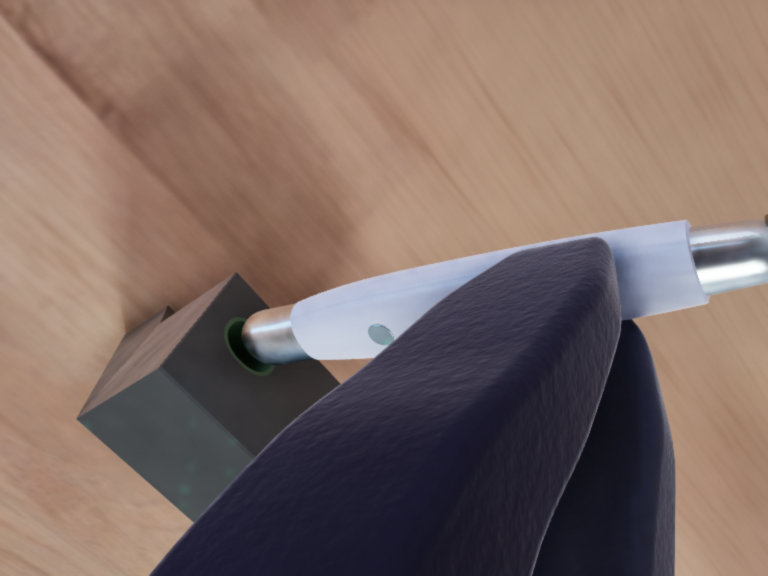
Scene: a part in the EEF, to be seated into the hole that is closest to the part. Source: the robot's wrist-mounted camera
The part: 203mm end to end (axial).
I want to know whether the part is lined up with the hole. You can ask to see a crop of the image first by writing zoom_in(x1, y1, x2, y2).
zoom_in(100, 100, 450, 450)
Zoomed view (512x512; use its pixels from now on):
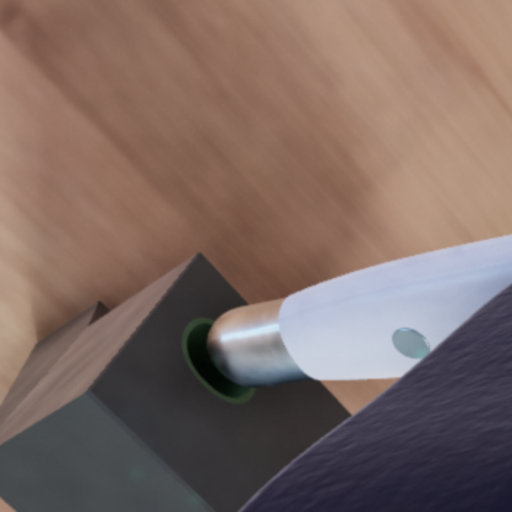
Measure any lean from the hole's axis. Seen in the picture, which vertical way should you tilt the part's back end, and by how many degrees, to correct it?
Up, 14°
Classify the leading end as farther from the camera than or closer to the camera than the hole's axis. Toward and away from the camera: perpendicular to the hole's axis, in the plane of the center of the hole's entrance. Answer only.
closer
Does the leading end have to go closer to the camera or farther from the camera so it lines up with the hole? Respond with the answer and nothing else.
farther
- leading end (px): (218, 353)
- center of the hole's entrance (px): (220, 361)
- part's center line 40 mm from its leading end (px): (441, 309)
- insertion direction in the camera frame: [-0.75, 0.42, 0.52]
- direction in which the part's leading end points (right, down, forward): [-0.82, 0.18, 0.54]
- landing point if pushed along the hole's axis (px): (186, 371)
